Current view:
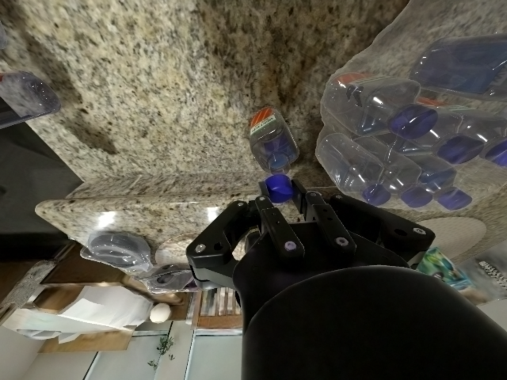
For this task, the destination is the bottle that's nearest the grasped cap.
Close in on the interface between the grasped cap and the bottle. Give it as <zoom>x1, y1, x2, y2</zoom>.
<zoom>230, 130, 330, 230</zoom>
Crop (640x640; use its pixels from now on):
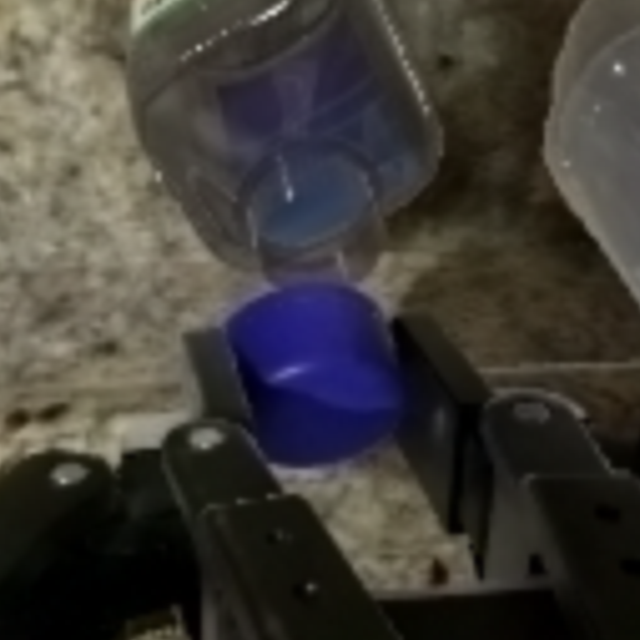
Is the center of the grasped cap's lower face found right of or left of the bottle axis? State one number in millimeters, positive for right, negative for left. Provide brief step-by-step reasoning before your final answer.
Leading end at (300, 343), bottle at (320, 245)
Gap along the axis ≈ 26.7 mm
Pushed straight on, it lands at (280, 258)
Its miss has a component of 41.7 px left
Scale that way ≈ 5.16 px/mm
Offset = 41.7 / 5.16 = 8.1 mm
Answer: -8.1
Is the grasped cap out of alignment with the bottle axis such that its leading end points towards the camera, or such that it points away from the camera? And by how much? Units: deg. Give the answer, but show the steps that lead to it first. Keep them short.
Leading end at (300, 343)
10 mm back along its center line: (310, 386)
If it were straight, that would be at (309, 380)
The difference has a component of 7.2 px away from the camera
At about 4.33 px/mm, that's 7.2 / 4.33 = 1.7 mm
Its rear end leans asin(1.7 / 10) = 10° that way, so its leading end points towards the camera
Answer: towards, 10 deg
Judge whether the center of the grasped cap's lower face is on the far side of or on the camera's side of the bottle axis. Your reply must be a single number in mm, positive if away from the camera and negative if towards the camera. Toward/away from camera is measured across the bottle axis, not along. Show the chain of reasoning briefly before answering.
Leading end at (300, 343), bottle at (320, 245)
Gap along the axis ≈ 26.7 mm
Pushed straight on, it lands at (280, 258)
Its miss has a component of 1.3 px away from the camera
Scale that way ≈ 4.17 px/mm
Offset = 1.3 / 4.17 = 0.3 mm
Answer: +0.3
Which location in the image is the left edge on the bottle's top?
(257, 263)
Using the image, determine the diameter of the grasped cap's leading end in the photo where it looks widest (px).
176 px
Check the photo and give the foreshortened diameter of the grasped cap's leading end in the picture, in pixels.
112 px
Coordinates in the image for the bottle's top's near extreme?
(307, 191)
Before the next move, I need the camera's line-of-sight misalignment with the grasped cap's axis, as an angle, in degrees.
50 deg
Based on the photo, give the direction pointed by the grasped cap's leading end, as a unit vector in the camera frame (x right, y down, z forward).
[-0.07, -0.77, 0.63]
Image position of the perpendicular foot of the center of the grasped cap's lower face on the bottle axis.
(345, 330)
